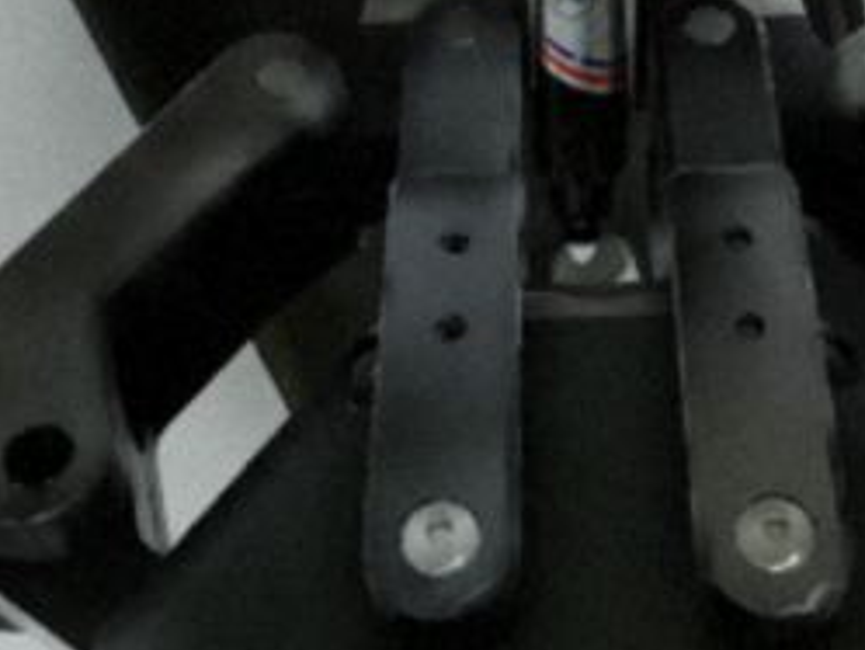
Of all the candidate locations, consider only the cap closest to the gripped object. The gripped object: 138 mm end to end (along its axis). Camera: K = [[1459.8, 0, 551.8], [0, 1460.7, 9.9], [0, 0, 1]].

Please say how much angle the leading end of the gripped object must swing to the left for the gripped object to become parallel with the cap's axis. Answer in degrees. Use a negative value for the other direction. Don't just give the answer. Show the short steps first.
Leading end at (581, 260)
30 mm back along its center line: (579, 106)
If it were straight, that would be at (528, 112)
The difference has a component of 49.6 px to the right
At about 6.82 px/mm, that's 49.6 / 6.82 = 7.3 mm
Its back end leans asin(7.3 / 30) = 14° that way, so its leading end points to the left
=> -14

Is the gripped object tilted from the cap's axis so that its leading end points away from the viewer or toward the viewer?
away

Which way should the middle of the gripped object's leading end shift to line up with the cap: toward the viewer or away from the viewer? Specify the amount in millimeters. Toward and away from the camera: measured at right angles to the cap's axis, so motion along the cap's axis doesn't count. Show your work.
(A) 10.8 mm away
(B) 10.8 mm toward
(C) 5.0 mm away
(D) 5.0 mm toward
Leading end at (581, 260), cap at (589, 260)
Gap along the axis ≈ 4.7 mm
Pushed straight in, it lands at (589, 282)
Its miss has a component of 20.5 px toward the viewer
Scale that way ≈ 4.14 px/mm
Offset = 20.5 / 4.14 = 5.0 mm
=> C

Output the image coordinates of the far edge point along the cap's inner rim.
(581, 238)

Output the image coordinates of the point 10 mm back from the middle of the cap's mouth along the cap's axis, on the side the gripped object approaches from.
(573, 214)

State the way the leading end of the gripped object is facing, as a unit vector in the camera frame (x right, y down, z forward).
[0.02, 0.84, 0.54]

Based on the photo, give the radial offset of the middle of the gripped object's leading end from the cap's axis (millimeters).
5.1 mm
